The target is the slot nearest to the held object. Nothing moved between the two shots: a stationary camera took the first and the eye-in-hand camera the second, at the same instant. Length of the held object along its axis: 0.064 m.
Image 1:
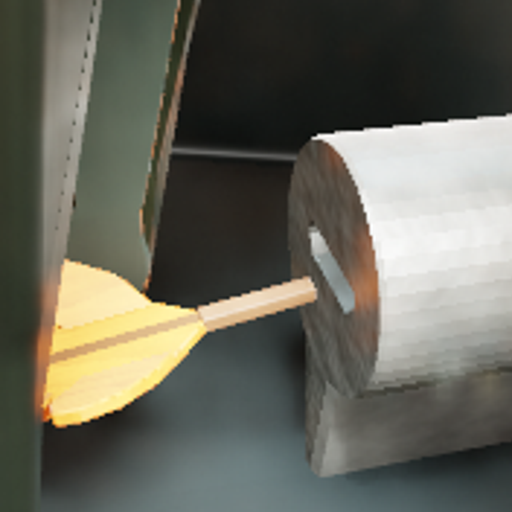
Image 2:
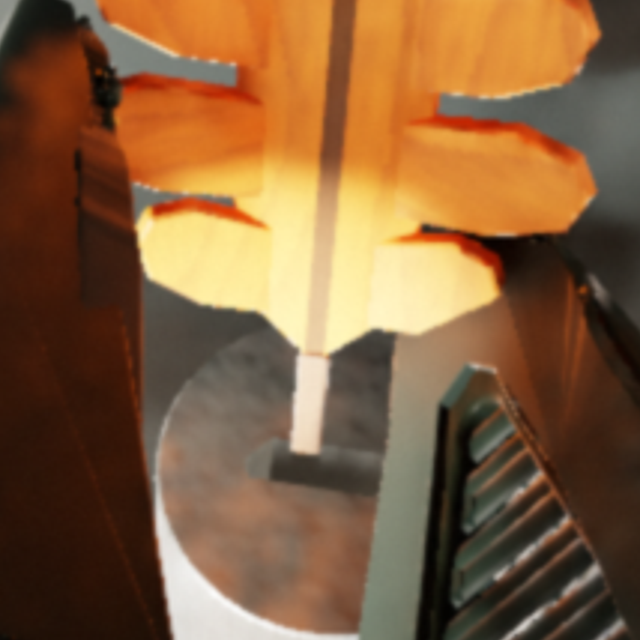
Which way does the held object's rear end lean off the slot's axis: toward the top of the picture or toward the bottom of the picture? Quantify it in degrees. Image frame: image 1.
7° down
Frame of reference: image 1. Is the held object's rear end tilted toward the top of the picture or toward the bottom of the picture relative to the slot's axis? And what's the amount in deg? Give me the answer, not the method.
7° down
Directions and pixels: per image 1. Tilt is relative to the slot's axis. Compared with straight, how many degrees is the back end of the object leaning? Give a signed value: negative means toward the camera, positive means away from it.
+5°
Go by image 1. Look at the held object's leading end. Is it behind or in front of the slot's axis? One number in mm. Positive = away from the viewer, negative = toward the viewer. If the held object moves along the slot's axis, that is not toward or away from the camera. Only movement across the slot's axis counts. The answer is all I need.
-2
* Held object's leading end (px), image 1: x=313, y=288
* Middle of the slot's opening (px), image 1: x=330, y=269
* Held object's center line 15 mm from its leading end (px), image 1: x=181, y=325
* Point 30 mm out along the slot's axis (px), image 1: x=59, y=307
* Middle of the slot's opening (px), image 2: x=333, y=468
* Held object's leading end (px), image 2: x=306, y=445
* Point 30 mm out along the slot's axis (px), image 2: x=360, y=281
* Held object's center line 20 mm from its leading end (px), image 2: x=320, y=289
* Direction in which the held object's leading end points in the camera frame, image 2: [-0.06, 0.72, 0.69]
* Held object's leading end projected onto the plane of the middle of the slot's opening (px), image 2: x=304, y=461
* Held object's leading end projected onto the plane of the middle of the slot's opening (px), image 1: x=338, y=284
